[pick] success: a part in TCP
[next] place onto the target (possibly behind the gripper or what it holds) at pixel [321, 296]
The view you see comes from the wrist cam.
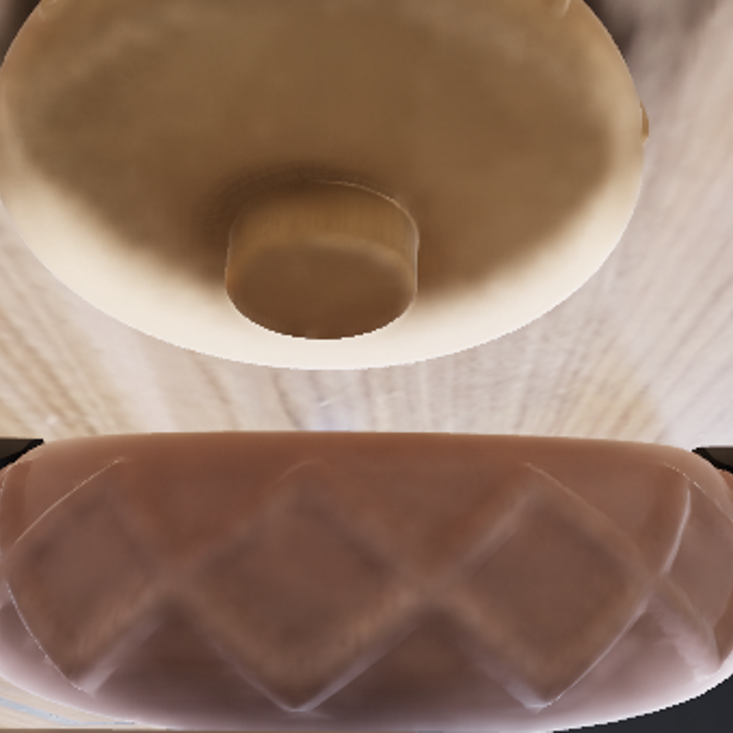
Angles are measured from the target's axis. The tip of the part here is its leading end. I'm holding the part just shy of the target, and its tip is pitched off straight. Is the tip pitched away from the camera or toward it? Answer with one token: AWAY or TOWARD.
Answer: TOWARD
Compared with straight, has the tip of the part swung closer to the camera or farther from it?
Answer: closer
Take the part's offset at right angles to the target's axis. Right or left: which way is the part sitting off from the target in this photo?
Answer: right
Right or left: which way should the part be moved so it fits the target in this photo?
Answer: left
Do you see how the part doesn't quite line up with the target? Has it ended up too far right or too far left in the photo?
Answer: It's ended up too far right.
